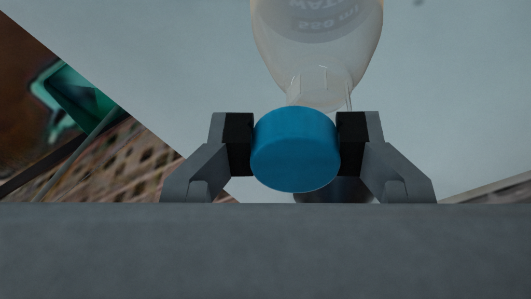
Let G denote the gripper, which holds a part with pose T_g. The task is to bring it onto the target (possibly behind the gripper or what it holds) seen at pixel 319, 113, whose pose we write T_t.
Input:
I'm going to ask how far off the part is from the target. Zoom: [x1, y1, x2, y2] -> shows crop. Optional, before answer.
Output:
[200, 50, 410, 260]
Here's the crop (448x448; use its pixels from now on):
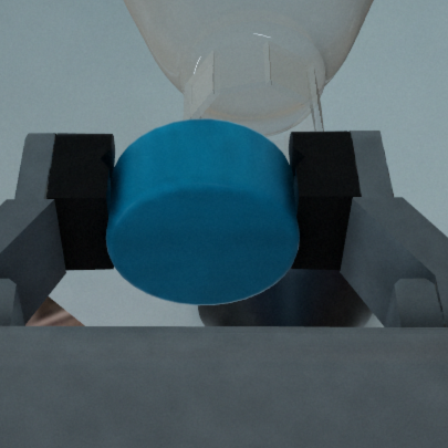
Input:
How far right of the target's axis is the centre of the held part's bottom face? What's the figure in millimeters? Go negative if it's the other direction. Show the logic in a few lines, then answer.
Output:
Leading end at [201, 182], target at [254, 136]
Gap along the axis ≈ 12.2 mm
Pushed straight on, it lands at [202, 134]
Its miss has a component of 51.9 px left
Scale that way ≈ 5.63 px/mm
Offset = 51.9 / 5.63 = 9.2 mm
So: -9.2
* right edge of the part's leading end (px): [294, 180]
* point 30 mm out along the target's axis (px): [259, 265]
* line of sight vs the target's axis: 42 deg
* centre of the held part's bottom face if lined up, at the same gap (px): [256, 184]
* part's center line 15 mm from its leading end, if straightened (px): [200, 249]
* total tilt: 1 deg
